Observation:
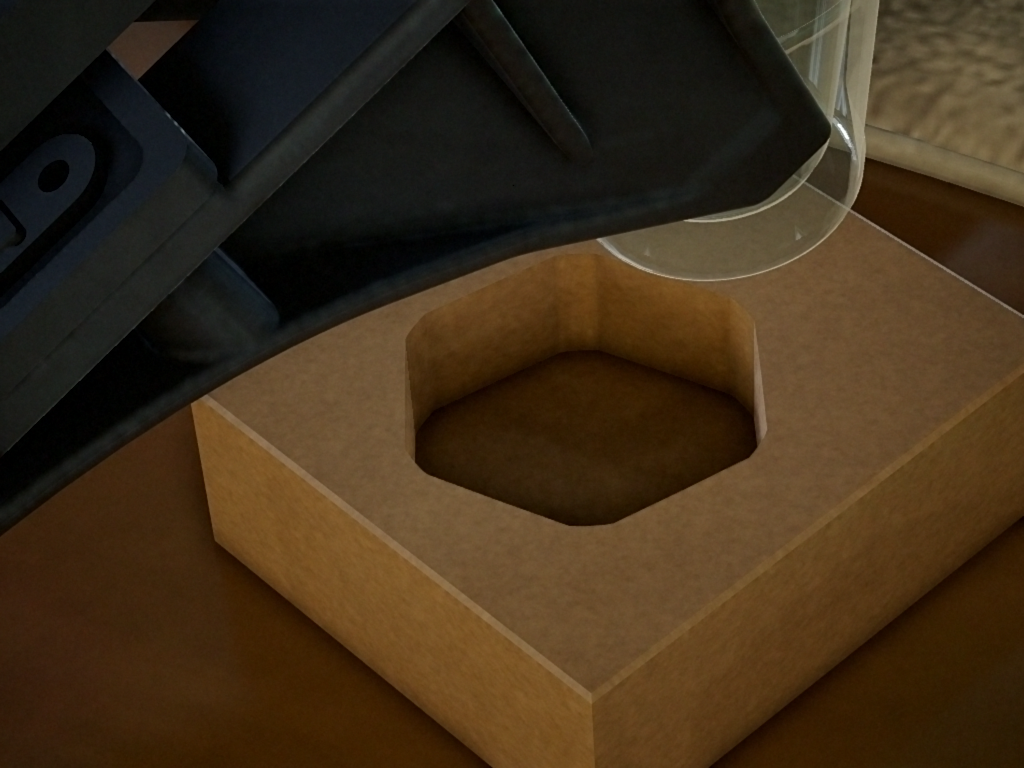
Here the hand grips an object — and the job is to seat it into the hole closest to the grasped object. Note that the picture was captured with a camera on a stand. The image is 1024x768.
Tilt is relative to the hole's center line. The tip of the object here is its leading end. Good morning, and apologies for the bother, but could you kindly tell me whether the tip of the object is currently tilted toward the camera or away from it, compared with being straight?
Away
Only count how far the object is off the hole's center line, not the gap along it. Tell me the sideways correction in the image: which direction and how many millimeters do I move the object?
Left, 17.1 mm
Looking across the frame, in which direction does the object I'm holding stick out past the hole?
To the right.
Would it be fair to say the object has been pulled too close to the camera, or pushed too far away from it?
pushed
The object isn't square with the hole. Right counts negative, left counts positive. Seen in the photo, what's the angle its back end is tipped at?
5°
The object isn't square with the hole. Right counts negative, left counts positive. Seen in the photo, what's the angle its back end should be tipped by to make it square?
-5°
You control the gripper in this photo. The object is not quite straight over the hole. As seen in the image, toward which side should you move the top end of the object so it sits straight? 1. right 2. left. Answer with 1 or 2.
1
